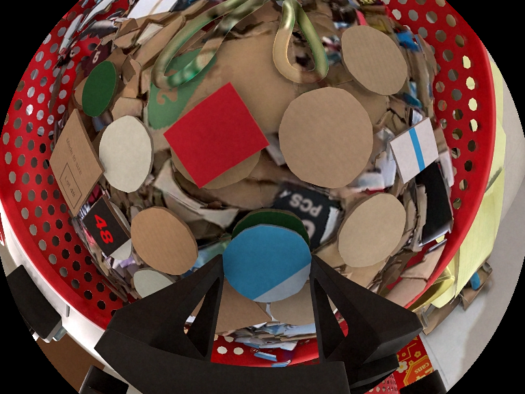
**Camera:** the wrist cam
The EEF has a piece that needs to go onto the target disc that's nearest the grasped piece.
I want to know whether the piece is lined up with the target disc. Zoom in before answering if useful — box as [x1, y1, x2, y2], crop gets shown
[170, 180, 330, 340]
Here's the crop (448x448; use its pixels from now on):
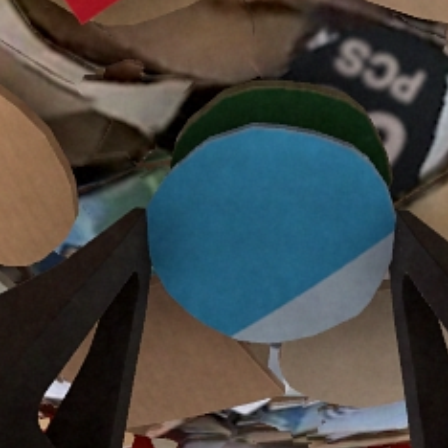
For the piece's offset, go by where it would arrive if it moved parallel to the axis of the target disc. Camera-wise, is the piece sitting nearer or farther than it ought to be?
farther
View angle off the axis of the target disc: 34°
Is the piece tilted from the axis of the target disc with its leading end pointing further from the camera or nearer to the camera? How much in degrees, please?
12° further
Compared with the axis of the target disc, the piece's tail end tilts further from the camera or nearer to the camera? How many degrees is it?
12° nearer
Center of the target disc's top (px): (281, 189)
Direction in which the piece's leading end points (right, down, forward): [0.02, -0.09, 1.00]
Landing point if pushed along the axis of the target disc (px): (270, 221)
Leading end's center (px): (271, 238)
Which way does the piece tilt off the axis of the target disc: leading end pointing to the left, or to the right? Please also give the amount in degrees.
0°
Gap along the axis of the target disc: 6.6 mm
